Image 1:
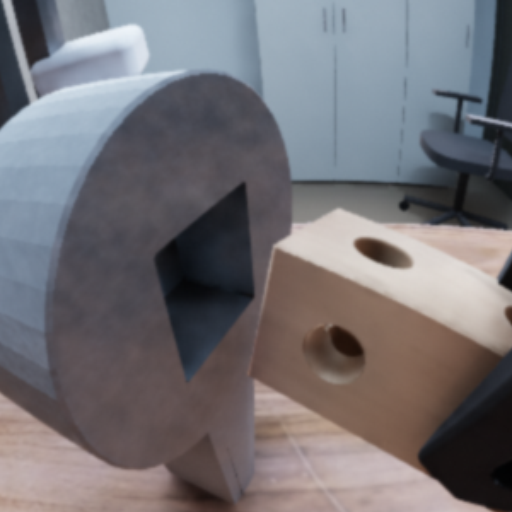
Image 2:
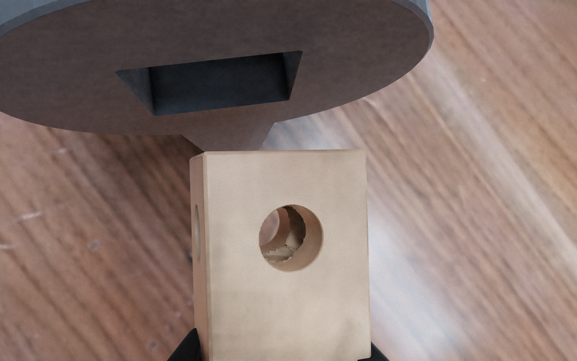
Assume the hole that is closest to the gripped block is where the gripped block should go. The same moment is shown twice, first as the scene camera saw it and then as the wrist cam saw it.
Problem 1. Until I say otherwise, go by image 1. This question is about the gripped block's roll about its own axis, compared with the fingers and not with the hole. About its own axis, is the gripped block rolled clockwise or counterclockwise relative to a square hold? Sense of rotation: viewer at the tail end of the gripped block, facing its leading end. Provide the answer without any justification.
clockwise
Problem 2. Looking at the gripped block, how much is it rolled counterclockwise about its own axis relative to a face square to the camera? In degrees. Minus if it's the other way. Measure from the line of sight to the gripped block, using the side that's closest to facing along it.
31
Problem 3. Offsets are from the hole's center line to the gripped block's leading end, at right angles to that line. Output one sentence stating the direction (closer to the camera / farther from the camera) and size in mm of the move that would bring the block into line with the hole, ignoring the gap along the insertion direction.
Move it 8.7 mm closer to the camera.
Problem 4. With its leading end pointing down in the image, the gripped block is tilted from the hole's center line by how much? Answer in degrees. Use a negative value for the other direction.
-9
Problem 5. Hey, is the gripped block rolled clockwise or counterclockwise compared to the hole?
clockwise
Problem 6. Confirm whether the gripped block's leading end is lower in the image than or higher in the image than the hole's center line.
higher
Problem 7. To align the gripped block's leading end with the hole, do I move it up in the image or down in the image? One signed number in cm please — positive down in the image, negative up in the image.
0.28
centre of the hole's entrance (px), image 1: (216, 281)
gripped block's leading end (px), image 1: (294, 287)
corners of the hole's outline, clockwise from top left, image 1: (153, 256), (245, 180), (254, 297), (187, 384)
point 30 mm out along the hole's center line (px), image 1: (360, 322)
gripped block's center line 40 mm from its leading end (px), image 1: (470, 375)
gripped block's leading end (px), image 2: (268, 153)
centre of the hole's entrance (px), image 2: (217, 88)
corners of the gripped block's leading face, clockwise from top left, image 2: (189, 157), (202, 151), (367, 148), (313, 155)
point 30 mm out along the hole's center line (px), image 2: (237, 240)
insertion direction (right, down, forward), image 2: [-0.14, -0.99, 0.09]
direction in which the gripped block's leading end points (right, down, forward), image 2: [-0.03, -1.00, -0.02]
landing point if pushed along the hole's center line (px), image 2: (259, 88)
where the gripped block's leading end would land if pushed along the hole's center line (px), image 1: (237, 272)
